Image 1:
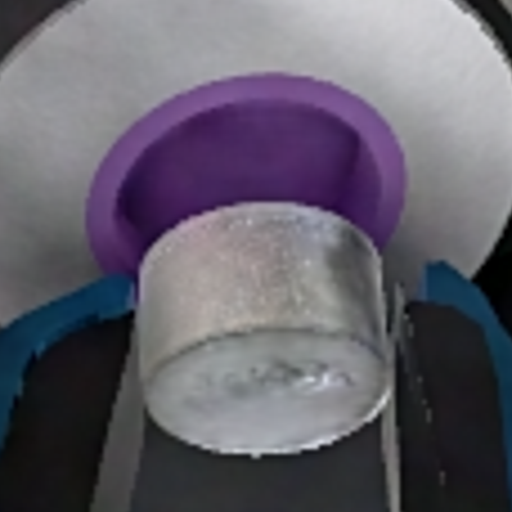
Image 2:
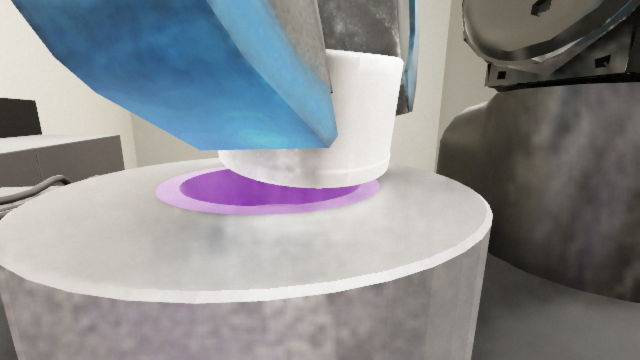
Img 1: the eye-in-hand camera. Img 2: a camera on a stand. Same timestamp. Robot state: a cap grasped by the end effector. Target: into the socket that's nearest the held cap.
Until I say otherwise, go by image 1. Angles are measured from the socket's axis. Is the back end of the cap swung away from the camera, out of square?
Yes
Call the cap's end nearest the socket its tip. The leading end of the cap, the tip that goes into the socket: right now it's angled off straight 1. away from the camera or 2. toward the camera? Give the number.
2
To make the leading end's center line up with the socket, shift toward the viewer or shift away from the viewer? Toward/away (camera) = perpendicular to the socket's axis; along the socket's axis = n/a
toward
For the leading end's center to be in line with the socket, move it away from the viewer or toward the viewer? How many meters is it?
toward, 0.0092 m
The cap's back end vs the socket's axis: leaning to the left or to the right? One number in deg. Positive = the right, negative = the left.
-9
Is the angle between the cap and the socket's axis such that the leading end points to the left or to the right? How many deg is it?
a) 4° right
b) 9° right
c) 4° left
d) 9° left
b
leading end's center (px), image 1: (260, 281)
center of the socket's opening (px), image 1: (249, 211)
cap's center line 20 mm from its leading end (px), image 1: (267, 380)
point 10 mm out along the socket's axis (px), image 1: (261, 250)
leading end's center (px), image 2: (305, 153)
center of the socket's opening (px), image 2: (274, 179)
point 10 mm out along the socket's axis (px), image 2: (273, 142)
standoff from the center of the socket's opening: 0.0076 m
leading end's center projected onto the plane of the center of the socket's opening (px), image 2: (305, 183)
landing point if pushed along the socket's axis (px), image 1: (251, 251)
